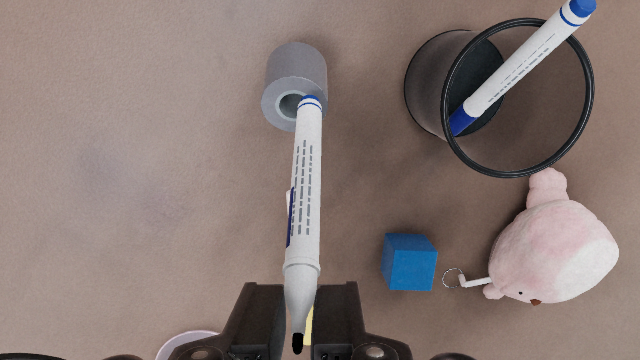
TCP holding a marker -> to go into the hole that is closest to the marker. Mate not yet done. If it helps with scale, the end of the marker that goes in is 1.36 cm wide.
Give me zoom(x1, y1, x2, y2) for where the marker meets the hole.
zoom(260, 10, 420, 170)
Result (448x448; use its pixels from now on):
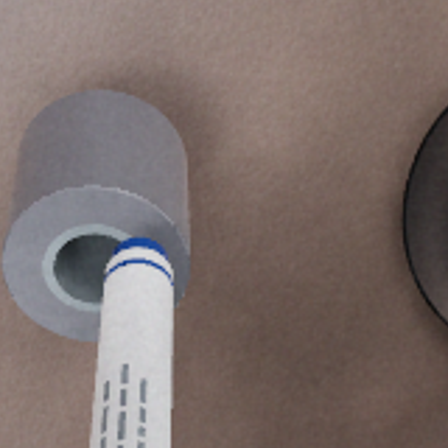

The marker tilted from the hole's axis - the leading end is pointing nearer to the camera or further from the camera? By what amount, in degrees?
Nearer, 3°

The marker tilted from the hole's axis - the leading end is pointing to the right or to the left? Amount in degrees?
Right, 1°

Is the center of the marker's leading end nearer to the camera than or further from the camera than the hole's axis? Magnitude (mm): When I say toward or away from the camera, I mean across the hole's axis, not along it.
Nearer, 11 mm

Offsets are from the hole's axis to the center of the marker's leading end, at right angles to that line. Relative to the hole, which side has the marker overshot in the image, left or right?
Right

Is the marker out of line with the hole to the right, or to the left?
right
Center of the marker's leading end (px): (139, 258)
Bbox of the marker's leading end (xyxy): [111, 235, 168, 281]
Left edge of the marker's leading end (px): (111, 257)
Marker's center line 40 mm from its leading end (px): (132, 398)
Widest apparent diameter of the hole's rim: 85 px
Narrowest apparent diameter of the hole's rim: 70 px
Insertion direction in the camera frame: [0.00, -0.71, 0.71]
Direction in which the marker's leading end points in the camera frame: [0.02, -0.74, 0.67]
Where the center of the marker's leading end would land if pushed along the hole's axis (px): (140, 228)
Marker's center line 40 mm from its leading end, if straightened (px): (137, 389)
